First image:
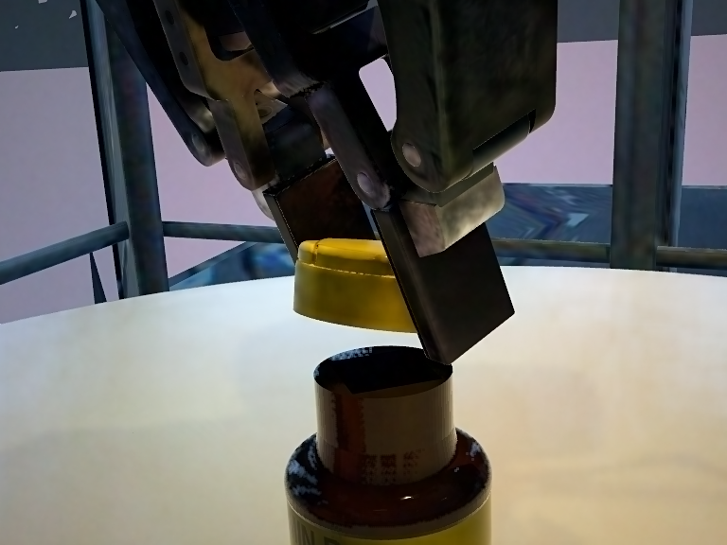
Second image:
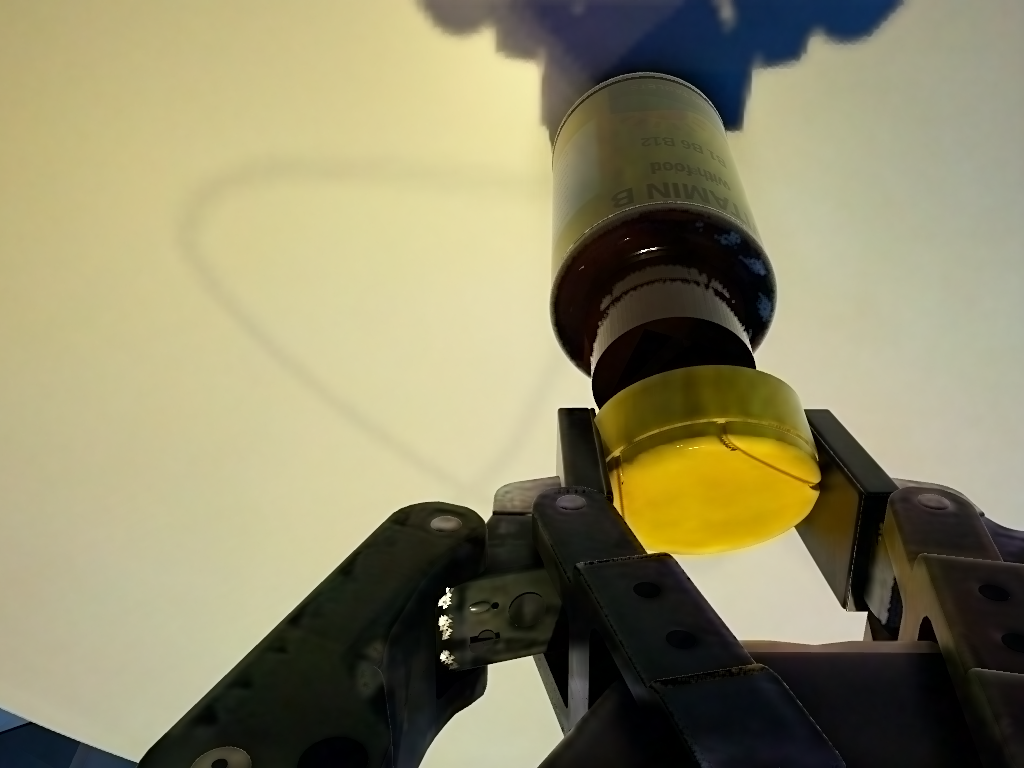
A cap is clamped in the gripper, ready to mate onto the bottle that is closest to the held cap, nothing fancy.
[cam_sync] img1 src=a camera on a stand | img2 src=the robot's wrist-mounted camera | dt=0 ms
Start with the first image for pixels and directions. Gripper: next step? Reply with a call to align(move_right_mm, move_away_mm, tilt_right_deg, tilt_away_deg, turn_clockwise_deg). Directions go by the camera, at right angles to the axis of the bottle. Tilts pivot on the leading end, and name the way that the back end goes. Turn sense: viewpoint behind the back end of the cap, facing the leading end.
align(0.6, -3.4, -9, -10, 0)
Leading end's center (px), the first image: (377, 317)
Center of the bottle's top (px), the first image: (382, 369)
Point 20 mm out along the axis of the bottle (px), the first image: (379, 287)
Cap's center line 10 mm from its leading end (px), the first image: (382, 274)
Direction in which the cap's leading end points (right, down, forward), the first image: [-0.11, 0.99, 0.08]
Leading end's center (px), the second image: (695, 429)
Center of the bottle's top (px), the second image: (673, 382)
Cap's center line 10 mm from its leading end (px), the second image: (702, 475)
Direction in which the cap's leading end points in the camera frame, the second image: [-0.01, -0.80, 0.60]
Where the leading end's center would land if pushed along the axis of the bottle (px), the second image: (688, 388)
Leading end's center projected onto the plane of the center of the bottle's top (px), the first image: (380, 364)

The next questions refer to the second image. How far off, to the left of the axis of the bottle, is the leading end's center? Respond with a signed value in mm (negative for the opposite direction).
-3

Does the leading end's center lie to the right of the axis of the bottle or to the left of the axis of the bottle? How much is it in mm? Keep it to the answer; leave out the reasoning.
3 mm right
